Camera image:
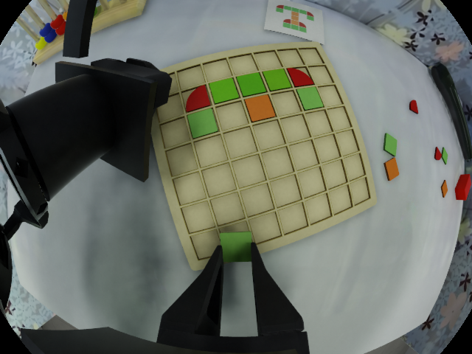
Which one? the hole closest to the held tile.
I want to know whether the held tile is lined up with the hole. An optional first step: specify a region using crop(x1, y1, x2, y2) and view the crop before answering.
crop(180, 200, 280, 300)
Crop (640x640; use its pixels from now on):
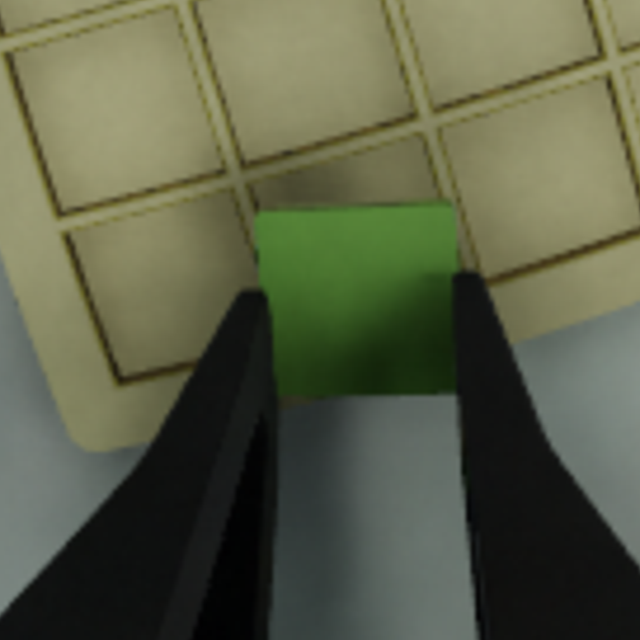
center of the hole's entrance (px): [359, 240]
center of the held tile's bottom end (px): [363, 296]
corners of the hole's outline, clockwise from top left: [248, 184], [421, 134], [468, 291], [299, 340]
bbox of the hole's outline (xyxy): [248, 134, 468, 340]
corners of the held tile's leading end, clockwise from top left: [259, 205], [455, 196], [467, 384], [275, 388]
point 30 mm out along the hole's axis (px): [369, 308]
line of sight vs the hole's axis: 17°
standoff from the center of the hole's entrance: 26.9 mm
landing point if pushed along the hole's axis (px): [355, 237]
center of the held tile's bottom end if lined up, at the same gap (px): [368, 299]

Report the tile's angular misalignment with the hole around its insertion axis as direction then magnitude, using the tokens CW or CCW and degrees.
CW 12

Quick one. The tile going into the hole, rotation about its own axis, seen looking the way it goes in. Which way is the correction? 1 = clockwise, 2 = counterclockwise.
2

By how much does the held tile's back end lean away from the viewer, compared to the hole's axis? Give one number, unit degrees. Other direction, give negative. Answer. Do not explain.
-5

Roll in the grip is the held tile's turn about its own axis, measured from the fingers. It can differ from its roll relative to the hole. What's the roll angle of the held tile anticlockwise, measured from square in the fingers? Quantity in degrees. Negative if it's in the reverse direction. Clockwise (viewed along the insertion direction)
1
